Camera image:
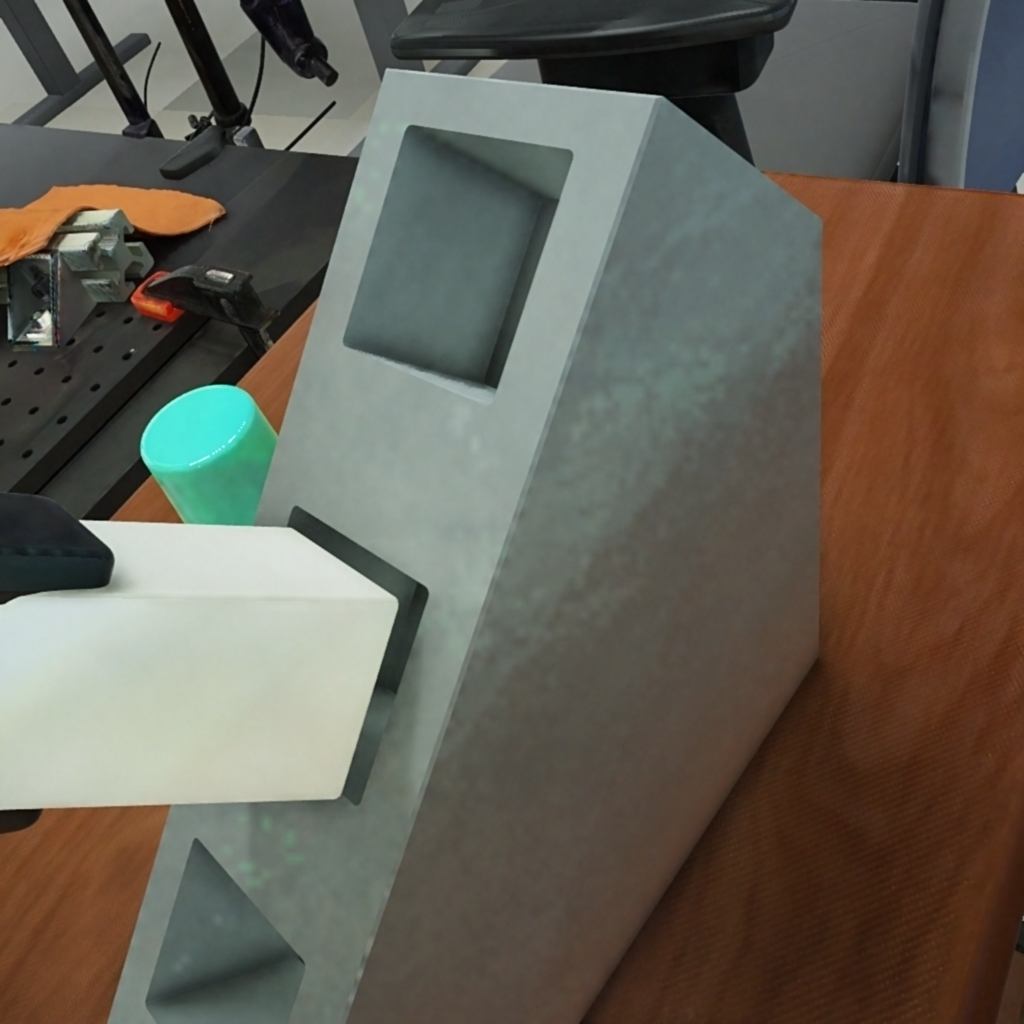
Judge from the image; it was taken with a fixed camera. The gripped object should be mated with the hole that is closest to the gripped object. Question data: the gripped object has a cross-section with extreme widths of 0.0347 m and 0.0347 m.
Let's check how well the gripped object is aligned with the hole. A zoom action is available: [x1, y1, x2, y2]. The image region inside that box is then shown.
[0, 370, 590, 960]
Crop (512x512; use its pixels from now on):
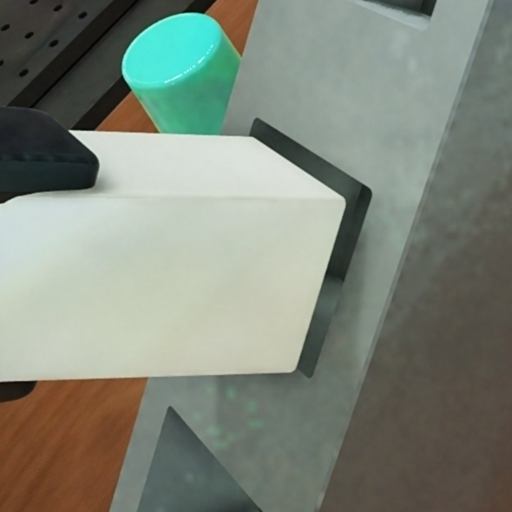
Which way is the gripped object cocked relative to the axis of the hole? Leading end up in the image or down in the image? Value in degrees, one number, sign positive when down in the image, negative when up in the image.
+2
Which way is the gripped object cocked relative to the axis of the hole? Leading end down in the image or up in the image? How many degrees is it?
2° down
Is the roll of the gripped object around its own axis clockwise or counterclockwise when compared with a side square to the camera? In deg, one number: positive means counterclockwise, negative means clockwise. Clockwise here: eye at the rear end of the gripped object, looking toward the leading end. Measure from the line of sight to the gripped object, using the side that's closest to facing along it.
-24
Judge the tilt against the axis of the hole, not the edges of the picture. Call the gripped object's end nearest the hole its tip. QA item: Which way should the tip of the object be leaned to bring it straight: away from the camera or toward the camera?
The tip should be leaned 4° away from the camera.
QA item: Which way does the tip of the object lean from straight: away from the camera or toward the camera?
The tip leans 4° toward the camera.
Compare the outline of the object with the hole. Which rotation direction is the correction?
Clockwise
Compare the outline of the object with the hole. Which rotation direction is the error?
Counterclockwise
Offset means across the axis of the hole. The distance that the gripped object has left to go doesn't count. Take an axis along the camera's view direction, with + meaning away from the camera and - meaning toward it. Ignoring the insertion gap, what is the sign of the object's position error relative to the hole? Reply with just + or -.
-
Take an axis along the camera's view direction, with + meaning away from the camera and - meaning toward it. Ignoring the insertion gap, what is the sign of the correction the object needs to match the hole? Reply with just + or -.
+
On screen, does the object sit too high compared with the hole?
No
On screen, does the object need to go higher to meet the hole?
Yes
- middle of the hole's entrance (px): [281, 241]
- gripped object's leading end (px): [273, 248]
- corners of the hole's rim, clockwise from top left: [254, 115], [374, 190], [311, 381], [204, 283]
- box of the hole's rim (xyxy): [204, 115, 374, 381]
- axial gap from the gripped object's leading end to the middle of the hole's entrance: 3.5 mm
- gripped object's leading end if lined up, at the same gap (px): [267, 241]
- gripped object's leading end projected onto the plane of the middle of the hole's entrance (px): [287, 247]
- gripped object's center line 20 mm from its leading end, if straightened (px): [183, 251]
